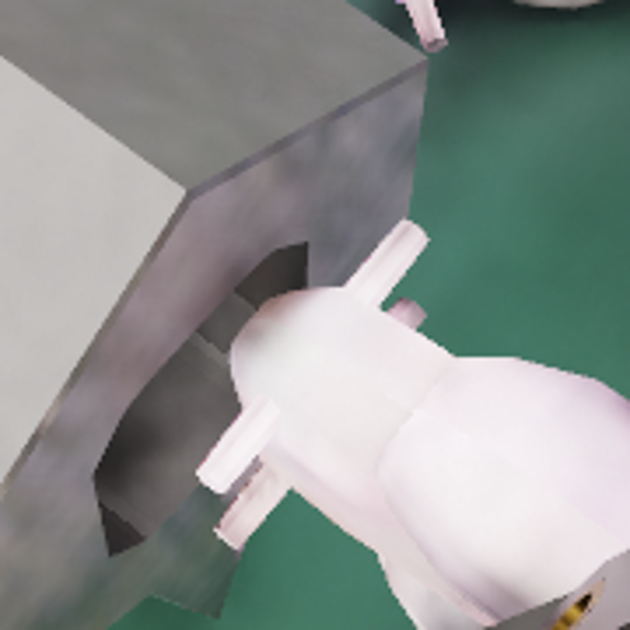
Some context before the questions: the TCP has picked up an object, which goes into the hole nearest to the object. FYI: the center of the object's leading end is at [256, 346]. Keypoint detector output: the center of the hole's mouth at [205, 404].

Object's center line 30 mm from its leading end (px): [510, 526]
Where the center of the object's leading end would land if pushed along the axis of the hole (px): [239, 334]
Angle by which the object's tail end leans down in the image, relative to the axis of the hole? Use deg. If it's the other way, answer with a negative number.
-1
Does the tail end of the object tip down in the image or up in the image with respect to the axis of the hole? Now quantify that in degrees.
Up, 1°
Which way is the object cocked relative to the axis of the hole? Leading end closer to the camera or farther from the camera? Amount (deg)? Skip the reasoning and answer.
0°
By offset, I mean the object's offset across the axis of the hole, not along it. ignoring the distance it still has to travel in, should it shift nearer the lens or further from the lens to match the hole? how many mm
further from the lens, 4.8 mm
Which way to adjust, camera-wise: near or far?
Far.
